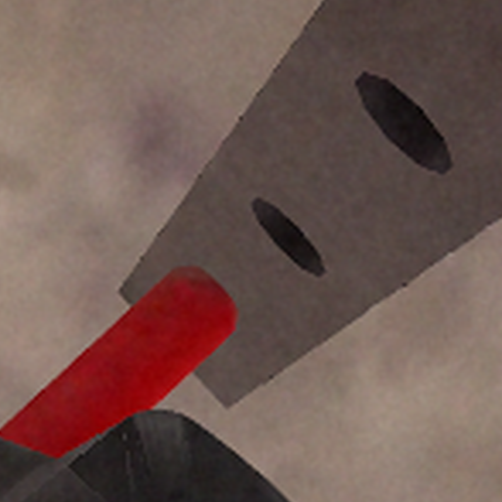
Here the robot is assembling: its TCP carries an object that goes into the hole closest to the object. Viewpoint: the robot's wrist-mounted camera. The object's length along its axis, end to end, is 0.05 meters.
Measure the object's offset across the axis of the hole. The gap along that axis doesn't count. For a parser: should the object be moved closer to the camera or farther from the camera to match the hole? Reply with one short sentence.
It should be moved closer to the camera.
